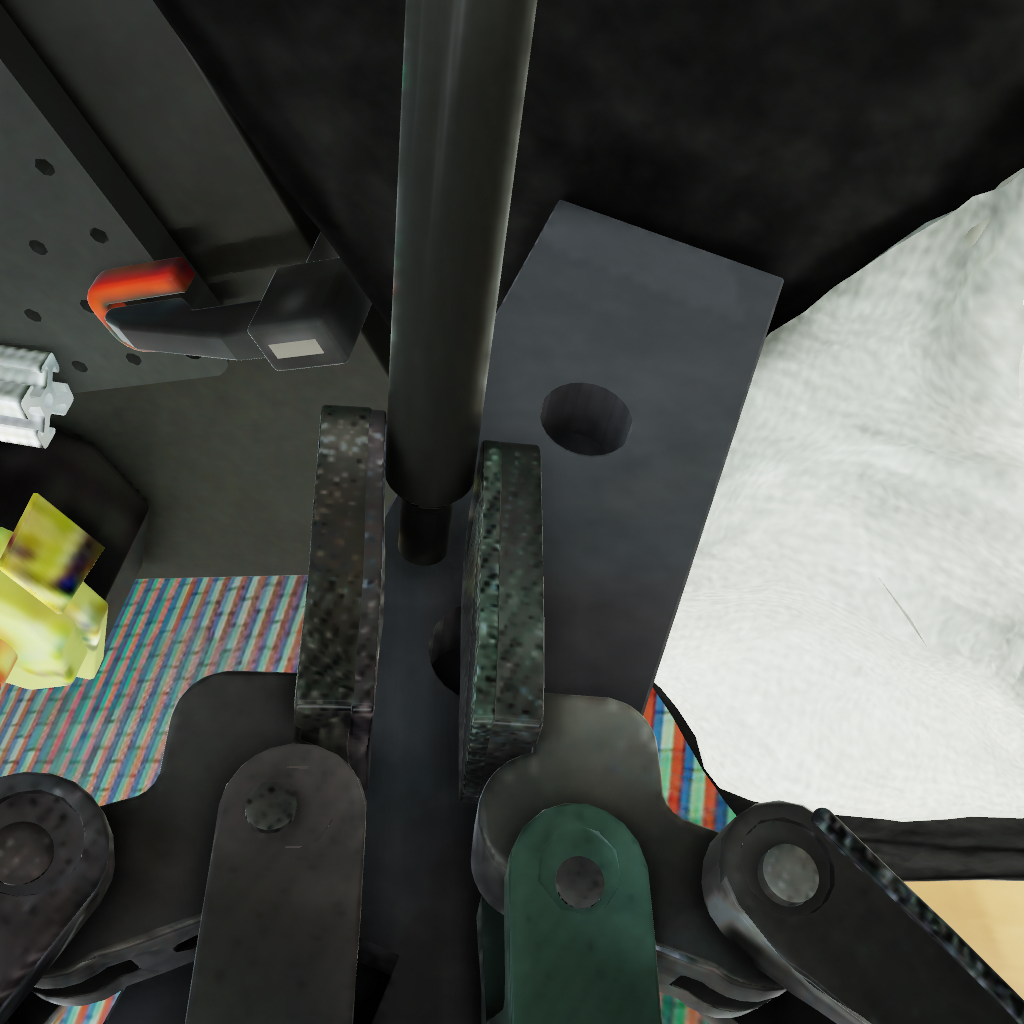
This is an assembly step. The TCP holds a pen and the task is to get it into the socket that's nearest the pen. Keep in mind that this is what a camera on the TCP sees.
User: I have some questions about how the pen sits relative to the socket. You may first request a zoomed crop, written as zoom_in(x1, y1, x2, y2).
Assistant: zoom_in(100, 200, 630, 730)
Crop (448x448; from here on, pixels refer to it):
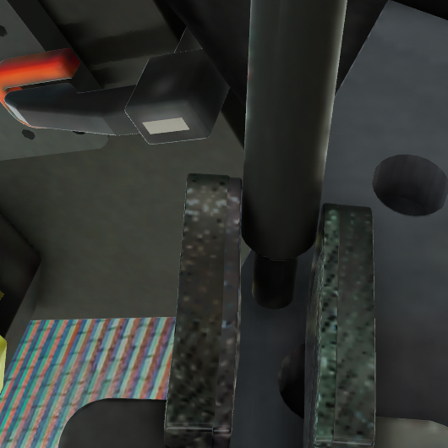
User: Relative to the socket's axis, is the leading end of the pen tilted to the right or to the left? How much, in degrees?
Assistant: Right, 1 degree
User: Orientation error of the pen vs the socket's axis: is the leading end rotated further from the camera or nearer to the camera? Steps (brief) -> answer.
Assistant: If it were straight, the pen would be seen about 32° from end-on
It's seen about 41° from end-on
Its rear end leans 41 - 32 = 9° further from the camera, so its leading end points nearer to the camera
Answer: Nearer
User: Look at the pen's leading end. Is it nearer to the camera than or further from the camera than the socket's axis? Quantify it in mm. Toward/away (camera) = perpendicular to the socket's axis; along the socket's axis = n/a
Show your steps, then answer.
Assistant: Leading end at (273, 293), socket at (324, 380)
Gap along the axis ≈ 14.1 mm
Pushed straight in, it lands at (267, 340)
Its miss has a component of 30.2 px further from the camera
Scale that way ≈ 5.71 px/mm
Offset = 30.2 / 5.71 = 5.3 mm
Answer: Further, 5.3 mm
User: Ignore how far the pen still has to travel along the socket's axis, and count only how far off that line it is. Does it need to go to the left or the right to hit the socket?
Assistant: right
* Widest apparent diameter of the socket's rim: 94 px
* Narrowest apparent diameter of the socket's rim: 83 px
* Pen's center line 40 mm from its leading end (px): (294, 58)
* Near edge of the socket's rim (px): (318, 423)
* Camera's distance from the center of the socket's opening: 13.8 cm
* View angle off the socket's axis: 27 degrees
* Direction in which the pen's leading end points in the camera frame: [-0.12, 0.68, 0.72]
